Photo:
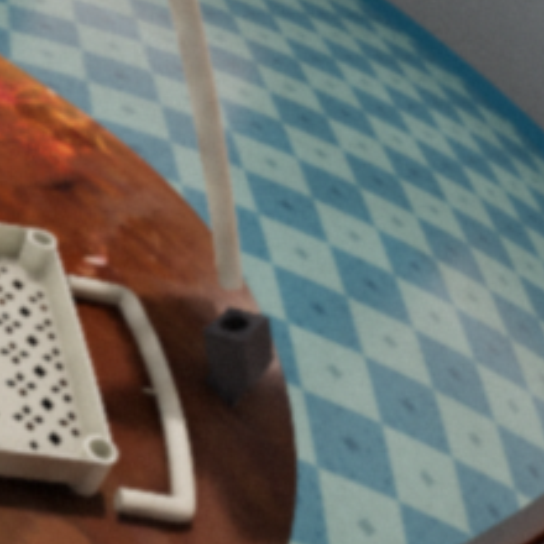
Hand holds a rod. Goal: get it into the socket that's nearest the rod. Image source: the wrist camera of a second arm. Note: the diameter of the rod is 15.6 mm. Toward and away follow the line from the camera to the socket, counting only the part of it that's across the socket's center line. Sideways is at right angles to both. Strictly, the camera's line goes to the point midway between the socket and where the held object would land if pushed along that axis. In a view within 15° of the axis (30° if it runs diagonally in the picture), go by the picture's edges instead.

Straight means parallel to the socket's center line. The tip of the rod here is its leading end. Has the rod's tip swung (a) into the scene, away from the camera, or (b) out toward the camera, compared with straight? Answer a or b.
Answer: a

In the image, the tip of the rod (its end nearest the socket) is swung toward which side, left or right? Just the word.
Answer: left
